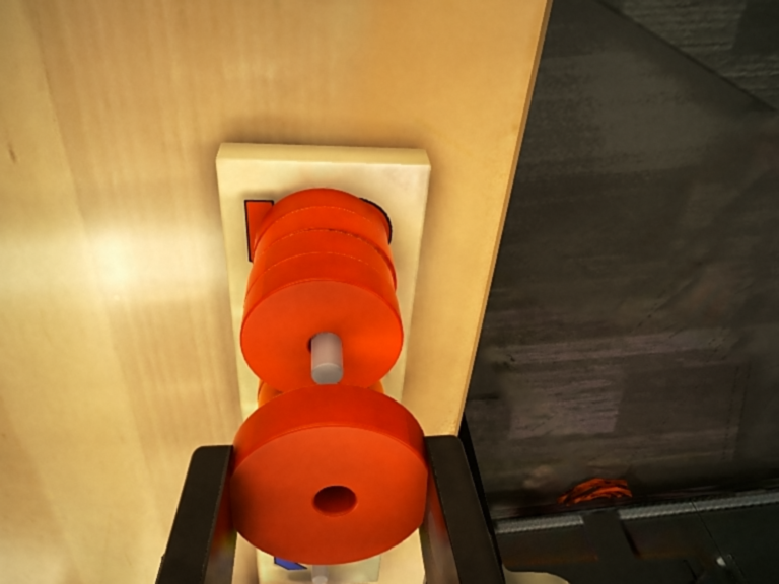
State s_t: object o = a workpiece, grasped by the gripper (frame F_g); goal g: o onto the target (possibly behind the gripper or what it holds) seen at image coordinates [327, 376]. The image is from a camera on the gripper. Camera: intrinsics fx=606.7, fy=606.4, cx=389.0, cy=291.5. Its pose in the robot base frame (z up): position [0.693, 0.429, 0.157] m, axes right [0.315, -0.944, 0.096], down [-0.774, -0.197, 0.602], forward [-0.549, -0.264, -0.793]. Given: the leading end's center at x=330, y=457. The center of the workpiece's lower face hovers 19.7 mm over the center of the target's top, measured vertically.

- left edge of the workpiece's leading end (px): x=231, y=461
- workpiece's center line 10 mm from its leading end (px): x=331, y=500
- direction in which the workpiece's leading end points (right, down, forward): [-0.09, -0.52, 0.85]
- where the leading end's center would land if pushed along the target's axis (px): x=328, y=382
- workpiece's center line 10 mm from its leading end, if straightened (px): x=331, y=503
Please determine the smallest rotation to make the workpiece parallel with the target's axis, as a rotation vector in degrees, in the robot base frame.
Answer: [2, -5, 0]
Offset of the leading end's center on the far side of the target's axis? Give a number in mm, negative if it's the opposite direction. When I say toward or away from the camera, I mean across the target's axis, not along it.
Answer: 2.1
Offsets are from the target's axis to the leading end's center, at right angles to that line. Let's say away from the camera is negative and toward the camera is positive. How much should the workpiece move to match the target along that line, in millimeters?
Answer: +2.1 mm
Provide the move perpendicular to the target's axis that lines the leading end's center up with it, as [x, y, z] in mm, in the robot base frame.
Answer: [1.9, 0.8, 0.0]
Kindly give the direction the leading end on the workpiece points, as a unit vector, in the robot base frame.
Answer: [-0.09, -0.04, -1.00]
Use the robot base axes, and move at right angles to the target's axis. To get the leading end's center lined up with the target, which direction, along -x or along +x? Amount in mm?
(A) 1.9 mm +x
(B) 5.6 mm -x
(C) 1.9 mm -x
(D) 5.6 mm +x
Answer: A
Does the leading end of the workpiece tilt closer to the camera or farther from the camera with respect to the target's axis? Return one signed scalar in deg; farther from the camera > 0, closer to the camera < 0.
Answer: 6
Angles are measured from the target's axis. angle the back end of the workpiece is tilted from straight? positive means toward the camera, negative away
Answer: +6°
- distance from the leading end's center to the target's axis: 2.1 mm
